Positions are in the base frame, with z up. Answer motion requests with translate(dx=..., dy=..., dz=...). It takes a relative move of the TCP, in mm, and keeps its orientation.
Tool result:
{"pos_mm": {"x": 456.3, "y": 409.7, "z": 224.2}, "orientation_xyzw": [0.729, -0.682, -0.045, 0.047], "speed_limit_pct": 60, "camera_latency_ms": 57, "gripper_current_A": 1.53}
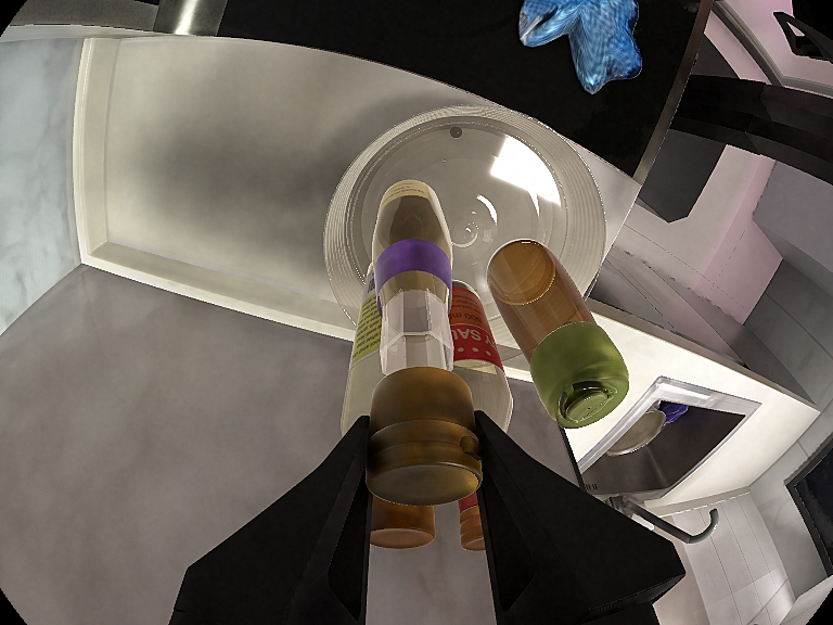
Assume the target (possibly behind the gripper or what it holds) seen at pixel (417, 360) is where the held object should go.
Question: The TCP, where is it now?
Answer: {"x": 456.3, "y": 409.7, "z": 224.2}
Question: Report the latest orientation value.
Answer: [0.729, -0.682, -0.045, 0.047]
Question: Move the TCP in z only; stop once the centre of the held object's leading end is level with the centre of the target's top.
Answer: translate(dx=0.0, dy=0.0, dz=-14.9)
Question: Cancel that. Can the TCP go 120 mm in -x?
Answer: translate(dx=-120.0, dy=0.0, dz=0.0)
